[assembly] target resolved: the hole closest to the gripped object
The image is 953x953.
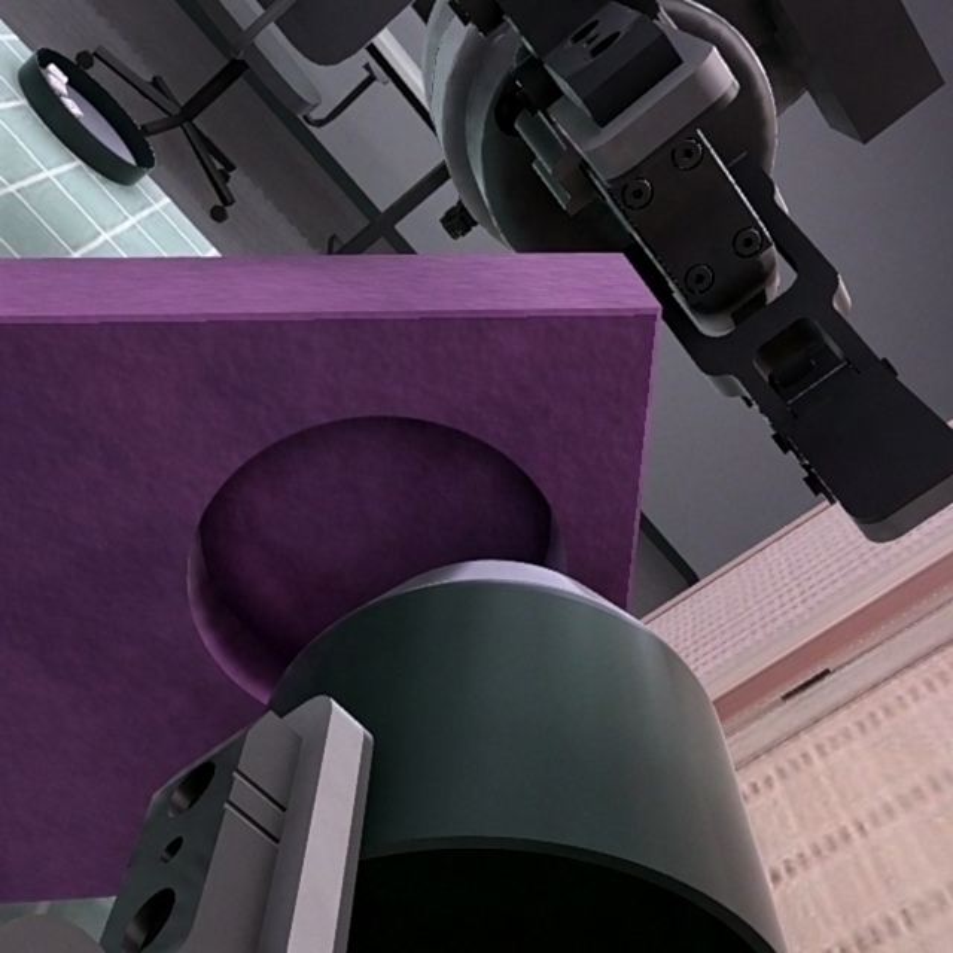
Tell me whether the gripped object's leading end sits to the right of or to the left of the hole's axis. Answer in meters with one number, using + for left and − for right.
-0.018
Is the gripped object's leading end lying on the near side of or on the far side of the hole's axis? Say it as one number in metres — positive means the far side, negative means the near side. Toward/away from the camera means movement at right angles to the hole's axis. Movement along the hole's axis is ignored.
0.009
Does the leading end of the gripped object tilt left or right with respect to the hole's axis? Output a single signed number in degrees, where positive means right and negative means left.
7
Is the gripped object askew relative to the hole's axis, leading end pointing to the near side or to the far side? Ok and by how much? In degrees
Near side, 1 degree
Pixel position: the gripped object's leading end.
[492, 678]
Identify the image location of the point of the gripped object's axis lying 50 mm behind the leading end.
[485, 927]
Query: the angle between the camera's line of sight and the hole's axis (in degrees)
34 degrees
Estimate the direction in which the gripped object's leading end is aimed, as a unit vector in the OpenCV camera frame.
[0.03, -0.50, 0.87]
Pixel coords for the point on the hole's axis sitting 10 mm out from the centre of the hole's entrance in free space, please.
[381, 618]
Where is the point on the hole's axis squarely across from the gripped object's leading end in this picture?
[382, 648]
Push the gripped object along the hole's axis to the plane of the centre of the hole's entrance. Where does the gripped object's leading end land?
[482, 616]
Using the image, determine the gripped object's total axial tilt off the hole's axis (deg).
8 degrees
